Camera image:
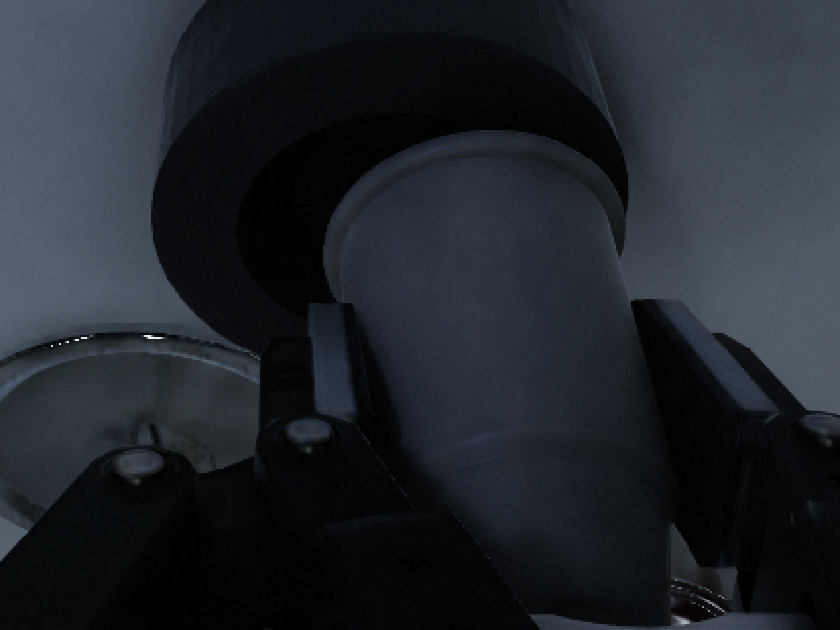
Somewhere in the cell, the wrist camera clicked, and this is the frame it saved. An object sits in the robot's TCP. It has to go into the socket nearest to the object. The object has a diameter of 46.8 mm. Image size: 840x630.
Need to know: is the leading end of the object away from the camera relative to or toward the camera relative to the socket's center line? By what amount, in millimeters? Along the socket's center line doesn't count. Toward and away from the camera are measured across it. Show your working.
Leading end at (470, 240), socket at (386, 233)
Gap along the axis ≈ 7.0 mm
Pushed straight in, it lands at (465, 210)
Its miss has a component of 12.2 px toward the camera
Scale that way ≈ 4.38 px/mm
Offset = 12.2 / 4.38 = 2.8 mm
Answer: toward, 2.8 mm
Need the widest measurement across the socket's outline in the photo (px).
303 px
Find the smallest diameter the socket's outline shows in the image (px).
217 px
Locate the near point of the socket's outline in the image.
(367, 115)
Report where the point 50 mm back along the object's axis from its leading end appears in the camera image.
(519, 512)
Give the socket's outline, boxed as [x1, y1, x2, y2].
[237, 113, 539, 331]
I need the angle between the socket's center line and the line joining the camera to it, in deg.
44 degrees
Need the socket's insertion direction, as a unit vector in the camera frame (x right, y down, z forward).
[0.01, -0.74, 0.67]
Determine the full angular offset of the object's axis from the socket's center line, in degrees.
1 degree
